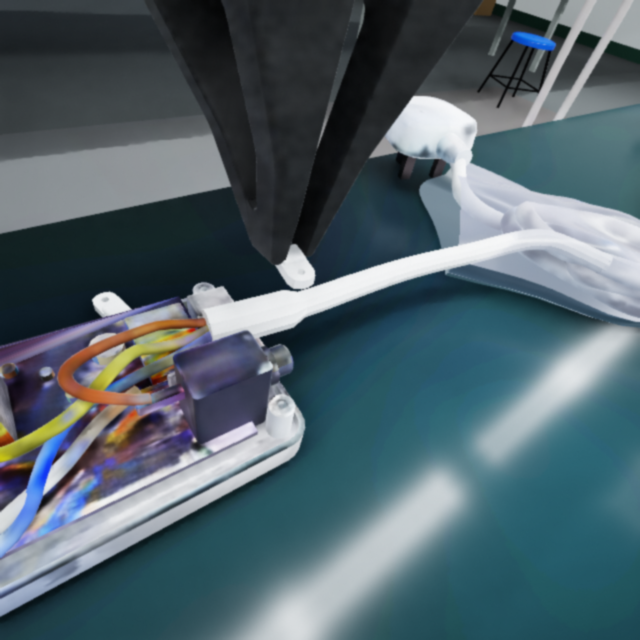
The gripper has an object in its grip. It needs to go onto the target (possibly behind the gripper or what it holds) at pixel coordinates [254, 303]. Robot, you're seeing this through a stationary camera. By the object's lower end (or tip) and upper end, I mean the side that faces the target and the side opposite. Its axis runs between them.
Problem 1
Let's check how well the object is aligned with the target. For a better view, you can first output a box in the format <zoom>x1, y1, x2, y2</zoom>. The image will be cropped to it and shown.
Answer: <zoom>170, 170, 420, 420</zoom>
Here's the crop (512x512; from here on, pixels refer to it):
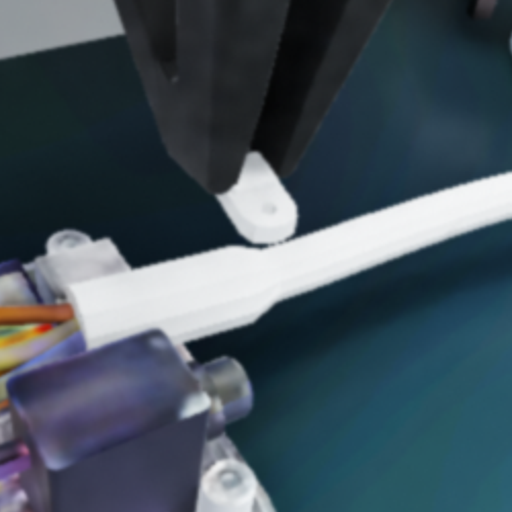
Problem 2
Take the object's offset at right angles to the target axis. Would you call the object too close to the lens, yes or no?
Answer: No
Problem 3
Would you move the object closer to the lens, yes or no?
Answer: Yes
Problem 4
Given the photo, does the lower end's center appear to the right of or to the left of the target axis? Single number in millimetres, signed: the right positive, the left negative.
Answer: +9
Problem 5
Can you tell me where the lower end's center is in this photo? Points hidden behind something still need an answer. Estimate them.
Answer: (243, 192)
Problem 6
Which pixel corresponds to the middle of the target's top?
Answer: (172, 273)
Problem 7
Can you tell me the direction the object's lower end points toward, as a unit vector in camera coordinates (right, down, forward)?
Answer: [-0.17, 0.68, 0.72]
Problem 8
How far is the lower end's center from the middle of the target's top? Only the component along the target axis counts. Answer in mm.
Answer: 10 mm
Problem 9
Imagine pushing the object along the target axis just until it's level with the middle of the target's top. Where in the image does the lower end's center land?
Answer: (235, 247)
